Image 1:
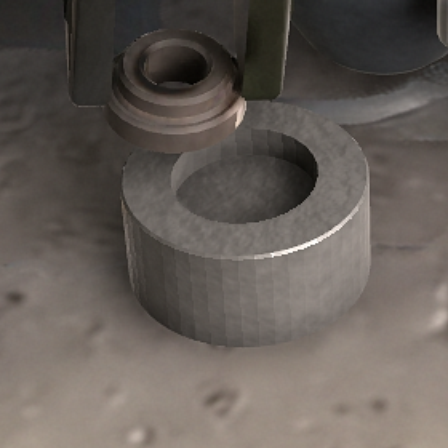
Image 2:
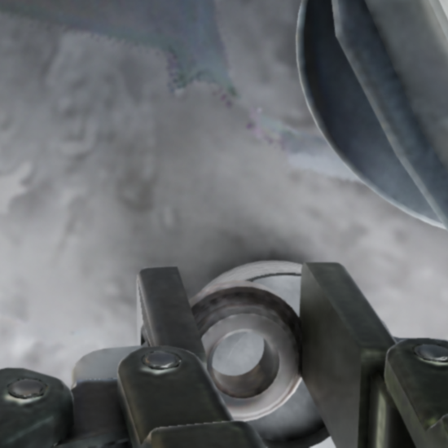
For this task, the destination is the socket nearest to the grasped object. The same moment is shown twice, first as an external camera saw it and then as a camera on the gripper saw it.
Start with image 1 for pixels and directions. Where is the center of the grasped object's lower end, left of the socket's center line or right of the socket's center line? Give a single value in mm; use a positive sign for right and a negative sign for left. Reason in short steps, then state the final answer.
Leading end at (174, 106), socket at (244, 174)
Gap along the axis ≈ 9.1 mm
Pushed straight in, it lands at (177, 147)
Its miss has a component of 64.6 px left
Scale that way ≈ 5.69 px/mm
Offset = 64.6 / 5.69 = 11.4 mm
Answer: -11.4

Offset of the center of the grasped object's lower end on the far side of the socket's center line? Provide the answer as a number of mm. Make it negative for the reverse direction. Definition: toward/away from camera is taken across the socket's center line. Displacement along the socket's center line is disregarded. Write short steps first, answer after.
Image 1: leading end at (174, 106), socket at (244, 174)
Image 2: leading end at (233, 345), socket at (287, 384)
Let g be the gap along the axis, d the offset away from image 1's camera, and s the offset to the right in image 1
s ≈ -11.4 mm
In image 1 it looks 12.7 mm out along the axis: 0.78 g + 0.63 d + 0.01 s = 12.7
In image 2 it looks -10.6 mm out along the axis: 0.28 g - 0.83 d + 0.48 s = -10.6
Solving: g = 9.0 mm, d = 9.2 mm
Answer: +9.2

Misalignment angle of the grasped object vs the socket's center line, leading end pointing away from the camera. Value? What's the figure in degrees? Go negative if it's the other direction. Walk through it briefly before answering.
If it were straight, the grasped object would be seen about 53° from end-on
It's seen about 47° from end-on
Its tail end leans 53 - 47 = 6° closer to the camera, so its leading end points farther from the camera
Answer: +6

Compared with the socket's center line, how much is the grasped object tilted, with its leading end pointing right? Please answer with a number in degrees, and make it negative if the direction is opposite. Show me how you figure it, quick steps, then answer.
Leading end at (174, 106)
10 mm back along its center line: (175, 63)
If it were straight, that would be at (170, 59)
The difference has a component of 5.5 px right
At about 5.83 px/mm, that's 5.5 / 5.83 = 0.9 mm
Its tail end leans asin(0.9 / 10) = 5° that way, so its leading end points left
Answer: -5

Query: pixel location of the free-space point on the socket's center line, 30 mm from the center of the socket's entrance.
(236, 34)

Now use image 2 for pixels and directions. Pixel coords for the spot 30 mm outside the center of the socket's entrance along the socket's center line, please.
(314, 431)

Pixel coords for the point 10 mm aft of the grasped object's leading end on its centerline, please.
(243, 363)

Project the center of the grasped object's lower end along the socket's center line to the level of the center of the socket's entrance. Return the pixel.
(229, 335)

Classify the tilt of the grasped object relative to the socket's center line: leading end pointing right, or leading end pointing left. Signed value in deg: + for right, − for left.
-5

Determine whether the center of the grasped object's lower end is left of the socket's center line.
yes

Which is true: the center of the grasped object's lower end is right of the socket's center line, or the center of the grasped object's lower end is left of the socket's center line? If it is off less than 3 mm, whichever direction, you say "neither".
left
